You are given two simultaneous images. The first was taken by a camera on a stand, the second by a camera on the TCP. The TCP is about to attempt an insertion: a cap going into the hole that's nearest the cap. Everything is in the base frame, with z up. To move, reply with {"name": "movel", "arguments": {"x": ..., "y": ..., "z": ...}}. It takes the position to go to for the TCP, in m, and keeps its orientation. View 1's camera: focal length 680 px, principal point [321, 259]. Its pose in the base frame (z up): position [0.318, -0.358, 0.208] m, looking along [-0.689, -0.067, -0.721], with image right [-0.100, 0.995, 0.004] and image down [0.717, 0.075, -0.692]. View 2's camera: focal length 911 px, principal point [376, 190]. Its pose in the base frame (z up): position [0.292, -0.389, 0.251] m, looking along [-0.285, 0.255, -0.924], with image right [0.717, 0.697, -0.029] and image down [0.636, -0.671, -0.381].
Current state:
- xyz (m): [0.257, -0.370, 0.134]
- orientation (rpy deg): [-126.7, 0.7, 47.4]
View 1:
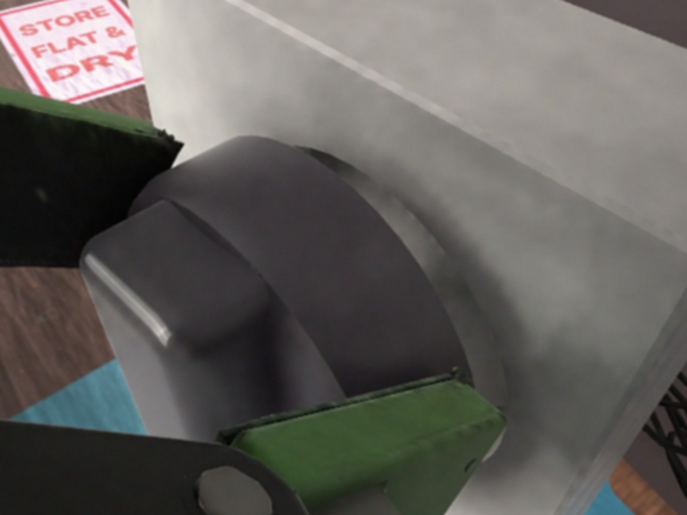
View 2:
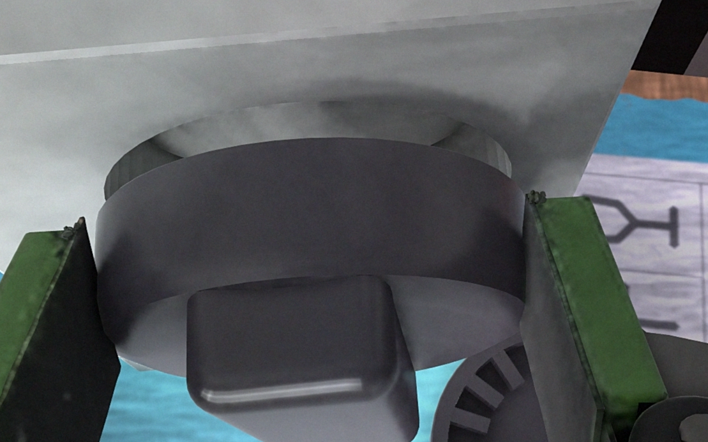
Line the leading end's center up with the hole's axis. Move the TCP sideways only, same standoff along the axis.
{"name": "movel", "arguments": {"x": 0.256, "y": -0.371, "z": 0.127}}
